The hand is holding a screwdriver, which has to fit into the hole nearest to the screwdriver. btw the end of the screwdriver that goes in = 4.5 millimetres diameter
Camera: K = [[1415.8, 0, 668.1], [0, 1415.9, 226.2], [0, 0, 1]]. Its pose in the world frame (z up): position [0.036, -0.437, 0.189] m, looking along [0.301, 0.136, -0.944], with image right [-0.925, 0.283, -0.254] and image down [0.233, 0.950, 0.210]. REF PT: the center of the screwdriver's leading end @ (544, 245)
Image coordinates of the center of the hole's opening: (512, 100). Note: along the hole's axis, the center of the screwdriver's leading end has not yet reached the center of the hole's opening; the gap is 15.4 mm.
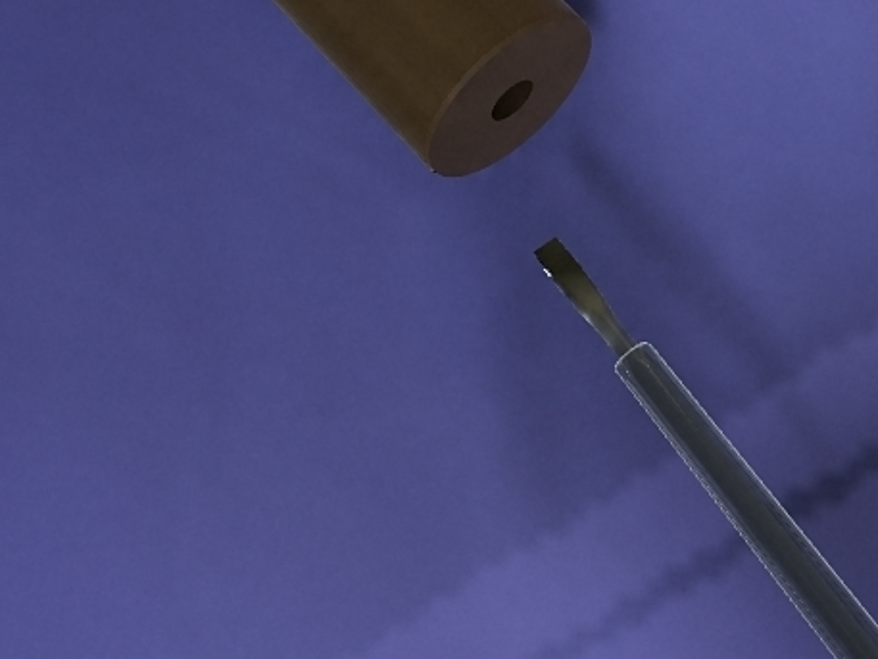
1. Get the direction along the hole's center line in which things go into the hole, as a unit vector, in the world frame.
[0.54, -0.81, -0.23]
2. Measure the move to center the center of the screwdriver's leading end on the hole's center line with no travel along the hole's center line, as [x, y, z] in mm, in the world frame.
[-5.8, -2.2, -6.1]
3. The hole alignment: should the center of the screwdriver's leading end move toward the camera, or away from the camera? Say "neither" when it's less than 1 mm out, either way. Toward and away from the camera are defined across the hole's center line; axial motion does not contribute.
away
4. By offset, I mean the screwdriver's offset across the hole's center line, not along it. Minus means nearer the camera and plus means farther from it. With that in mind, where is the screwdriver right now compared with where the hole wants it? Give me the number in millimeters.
-3.5 mm
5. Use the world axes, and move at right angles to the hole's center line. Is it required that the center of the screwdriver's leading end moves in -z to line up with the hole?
yes
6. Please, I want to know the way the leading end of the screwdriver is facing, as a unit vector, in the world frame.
[0.47, -0.84, -0.26]
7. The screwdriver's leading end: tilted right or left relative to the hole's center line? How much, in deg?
right, 5°
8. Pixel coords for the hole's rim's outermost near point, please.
(505, 91)
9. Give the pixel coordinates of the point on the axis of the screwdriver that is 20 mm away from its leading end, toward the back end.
(665, 399)
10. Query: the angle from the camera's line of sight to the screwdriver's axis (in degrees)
72°
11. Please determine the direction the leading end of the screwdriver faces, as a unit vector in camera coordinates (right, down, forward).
[-0.61, -0.74, 0.27]
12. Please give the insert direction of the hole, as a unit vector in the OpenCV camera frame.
[-0.67, -0.69, 0.27]
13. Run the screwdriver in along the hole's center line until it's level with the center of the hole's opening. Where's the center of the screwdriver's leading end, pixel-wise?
(448, 142)
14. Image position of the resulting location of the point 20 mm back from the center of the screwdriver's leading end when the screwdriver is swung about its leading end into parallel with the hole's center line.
(678, 387)
